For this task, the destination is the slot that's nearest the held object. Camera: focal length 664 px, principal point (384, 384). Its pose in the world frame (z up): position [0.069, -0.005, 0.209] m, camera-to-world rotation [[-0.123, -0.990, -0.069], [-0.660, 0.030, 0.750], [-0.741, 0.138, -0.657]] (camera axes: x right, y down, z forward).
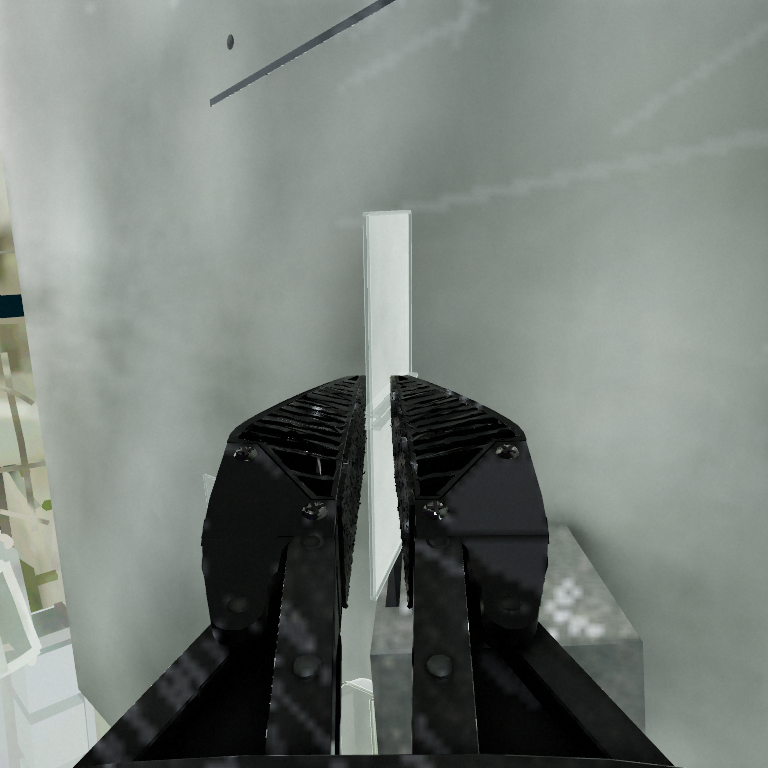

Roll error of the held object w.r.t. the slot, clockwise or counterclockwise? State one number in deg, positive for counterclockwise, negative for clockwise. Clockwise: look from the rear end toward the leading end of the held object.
-12
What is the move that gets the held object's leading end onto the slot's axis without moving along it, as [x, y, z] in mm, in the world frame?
[0.3, 3.7, -3.6]
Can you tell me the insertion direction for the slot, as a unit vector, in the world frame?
[-1.00, 0.07, 0.00]
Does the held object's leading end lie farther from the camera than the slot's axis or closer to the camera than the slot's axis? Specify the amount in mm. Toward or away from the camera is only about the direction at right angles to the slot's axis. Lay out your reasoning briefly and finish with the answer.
Leading end at (393, 560), slot at (395, 571)
Gap along the axis ≈ 6.0 mm
Pushed straight in, it lands at (394, 578)
Its miss has a component of 6.5 px closer to the camera
Scale that way ≈ 1.26 px/mm
Offset = 6.5 / 1.26 = 5.2 mm
Answer: closer, 5.2 mm
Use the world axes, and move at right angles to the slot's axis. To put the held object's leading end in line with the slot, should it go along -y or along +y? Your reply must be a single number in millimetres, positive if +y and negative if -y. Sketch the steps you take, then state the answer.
Move right ≈ 0.3 mm, along [-0.05, -0.66, -0.75]
Move farther from the camera ≈ 5.1 mm, along [0.05, 0.75, -0.66]
y: 0.3 × -0.66 + 5.1 × 0.75 = 3.6 mm
Answer: 3.6
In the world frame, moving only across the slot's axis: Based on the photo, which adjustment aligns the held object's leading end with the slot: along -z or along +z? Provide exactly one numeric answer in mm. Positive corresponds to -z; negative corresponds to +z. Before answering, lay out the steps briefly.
Move right ≈ 0.3 mm, along [-0.05, -0.66, -0.75]
Move farther from the camera ≈ 5.1 mm, along [0.05, 0.75, -0.66]
z: 0.3 × -0.75 + 5.1 × -0.66 = -3.6 mm
Answer: 3.6
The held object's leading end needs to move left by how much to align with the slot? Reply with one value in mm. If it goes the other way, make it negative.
-0.3
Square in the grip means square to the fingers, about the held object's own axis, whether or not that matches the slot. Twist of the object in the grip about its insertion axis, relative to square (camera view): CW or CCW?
CW
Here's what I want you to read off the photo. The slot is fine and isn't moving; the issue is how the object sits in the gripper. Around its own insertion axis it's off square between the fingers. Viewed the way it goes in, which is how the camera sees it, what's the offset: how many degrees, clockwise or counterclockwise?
15 degrees clockwise
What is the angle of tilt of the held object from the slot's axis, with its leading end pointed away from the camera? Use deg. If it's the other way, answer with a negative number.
8
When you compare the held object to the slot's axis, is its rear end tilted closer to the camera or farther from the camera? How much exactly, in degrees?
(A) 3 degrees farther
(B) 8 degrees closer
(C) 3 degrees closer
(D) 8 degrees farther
B
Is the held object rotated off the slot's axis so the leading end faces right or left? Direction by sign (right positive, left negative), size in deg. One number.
-3
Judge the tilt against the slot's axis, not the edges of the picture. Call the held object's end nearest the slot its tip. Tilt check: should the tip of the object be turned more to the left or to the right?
right
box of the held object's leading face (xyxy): [370, 526, 411, 602]
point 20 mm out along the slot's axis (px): (390, 513)
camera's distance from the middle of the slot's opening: 22.7 cm
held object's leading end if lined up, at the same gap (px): (393, 554)
